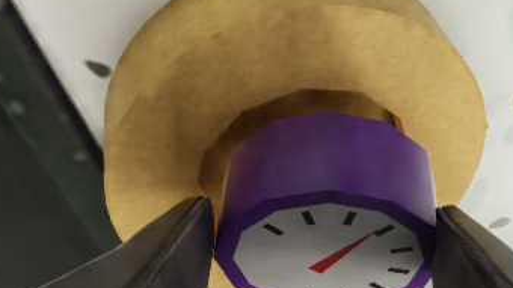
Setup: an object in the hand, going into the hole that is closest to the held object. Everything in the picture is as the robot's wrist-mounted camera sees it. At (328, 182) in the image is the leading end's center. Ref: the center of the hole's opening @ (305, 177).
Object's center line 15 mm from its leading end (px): (328, 239)
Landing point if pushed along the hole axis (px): (319, 158)

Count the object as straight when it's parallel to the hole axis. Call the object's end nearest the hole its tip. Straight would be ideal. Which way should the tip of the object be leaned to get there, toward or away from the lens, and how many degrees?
Away from the lens, 5°

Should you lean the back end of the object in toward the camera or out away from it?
toward

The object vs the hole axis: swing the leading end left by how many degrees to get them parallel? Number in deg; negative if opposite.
16

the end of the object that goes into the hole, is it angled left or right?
right

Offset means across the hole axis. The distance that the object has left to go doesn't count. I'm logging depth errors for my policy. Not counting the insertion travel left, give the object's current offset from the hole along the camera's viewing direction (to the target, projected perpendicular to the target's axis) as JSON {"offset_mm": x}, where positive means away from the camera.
{"offset_mm": -4}

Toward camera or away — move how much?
4 mm away from the camera.
